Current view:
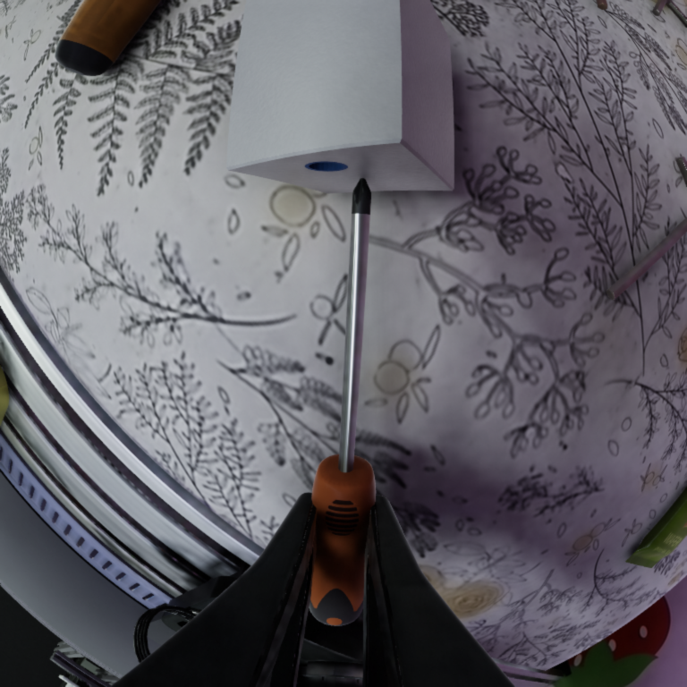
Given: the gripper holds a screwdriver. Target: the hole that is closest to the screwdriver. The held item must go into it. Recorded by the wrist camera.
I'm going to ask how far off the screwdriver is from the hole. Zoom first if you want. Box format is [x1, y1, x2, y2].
[250, 130, 400, 280]
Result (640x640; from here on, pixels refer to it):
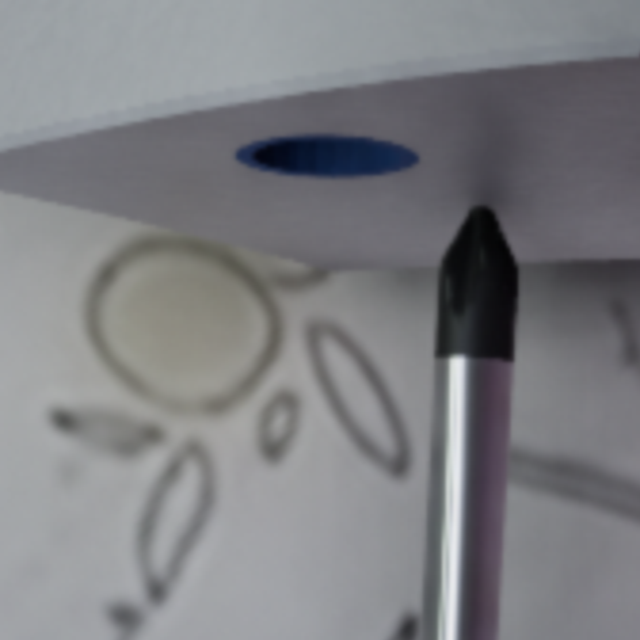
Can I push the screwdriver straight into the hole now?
Not yet. Tilt the screwdriver's back end 2° towards the camera, pivoting on its leading end. Move the screwdriver 7.2 mm left and 8.8 mm towards the camera. Then slide it straight in.
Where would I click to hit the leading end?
(482, 208)
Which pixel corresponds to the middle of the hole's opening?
(326, 157)
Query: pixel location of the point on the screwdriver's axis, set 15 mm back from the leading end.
(465, 503)
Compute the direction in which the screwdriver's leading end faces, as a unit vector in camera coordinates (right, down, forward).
[0.05, -0.95, -0.31]
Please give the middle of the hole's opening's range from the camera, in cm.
6.6 cm
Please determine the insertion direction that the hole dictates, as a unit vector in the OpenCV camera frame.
[0.03, -0.96, -0.27]
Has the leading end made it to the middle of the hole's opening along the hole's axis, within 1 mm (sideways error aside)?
Yes
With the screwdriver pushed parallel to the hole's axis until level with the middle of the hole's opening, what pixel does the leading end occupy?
(482, 203)
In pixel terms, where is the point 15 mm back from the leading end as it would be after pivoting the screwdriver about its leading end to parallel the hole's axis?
(472, 504)
